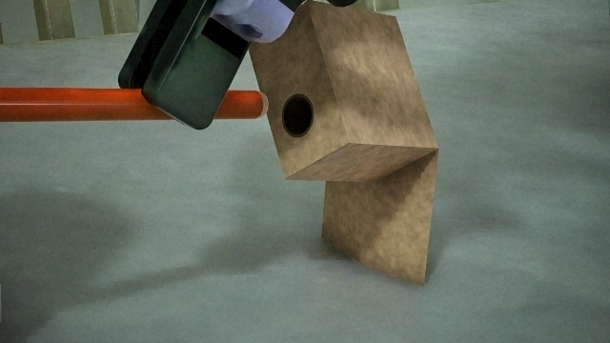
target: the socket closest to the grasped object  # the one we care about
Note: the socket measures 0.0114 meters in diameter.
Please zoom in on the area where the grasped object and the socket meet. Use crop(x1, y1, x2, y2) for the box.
crop(210, 40, 350, 180)
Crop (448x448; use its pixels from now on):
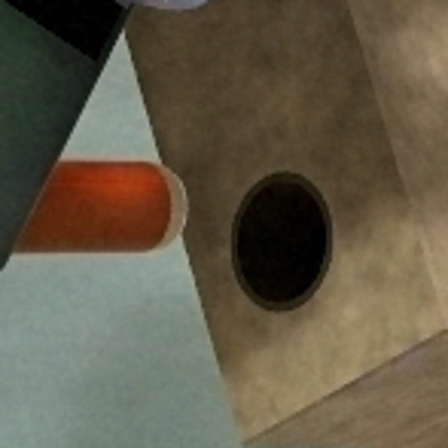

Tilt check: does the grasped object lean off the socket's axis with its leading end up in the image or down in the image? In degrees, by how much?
up, 4°

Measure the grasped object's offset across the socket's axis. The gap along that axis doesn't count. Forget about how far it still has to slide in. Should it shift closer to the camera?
No
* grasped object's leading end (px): (160, 207)
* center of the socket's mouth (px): (281, 242)
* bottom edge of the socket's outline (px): (275, 303)
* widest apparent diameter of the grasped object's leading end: 90 px
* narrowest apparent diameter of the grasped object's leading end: 62 px
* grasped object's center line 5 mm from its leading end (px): (119, 207)
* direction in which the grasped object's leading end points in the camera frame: [0.70, -0.04, 0.71]
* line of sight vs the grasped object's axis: 47°
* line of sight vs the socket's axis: 43°
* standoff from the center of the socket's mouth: 16.7 mm
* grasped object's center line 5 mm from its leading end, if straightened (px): (120, 203)
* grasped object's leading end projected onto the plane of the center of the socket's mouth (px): (288, 218)
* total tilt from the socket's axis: 4°
